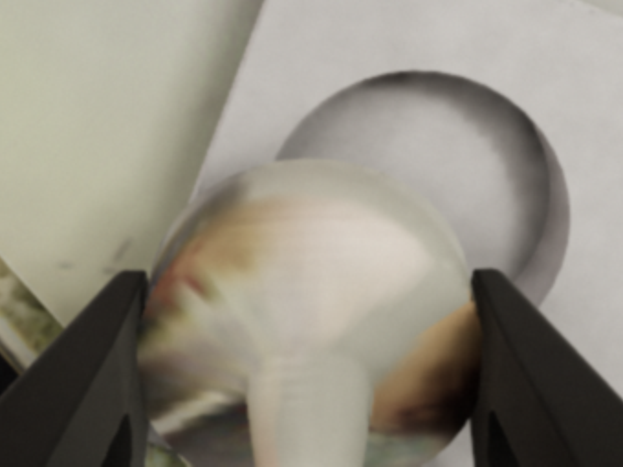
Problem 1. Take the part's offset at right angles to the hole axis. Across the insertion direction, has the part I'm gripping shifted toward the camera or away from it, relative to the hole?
It has shifted away from the camera.

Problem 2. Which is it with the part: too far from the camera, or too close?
Too far from the camera, 4.4 mm.

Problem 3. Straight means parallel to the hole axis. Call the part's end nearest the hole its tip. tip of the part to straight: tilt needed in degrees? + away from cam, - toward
+15°

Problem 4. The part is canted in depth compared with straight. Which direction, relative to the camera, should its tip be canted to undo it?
Away from the camera

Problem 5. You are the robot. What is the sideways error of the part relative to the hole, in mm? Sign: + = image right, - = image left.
-13.5 mm

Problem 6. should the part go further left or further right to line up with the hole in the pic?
further right
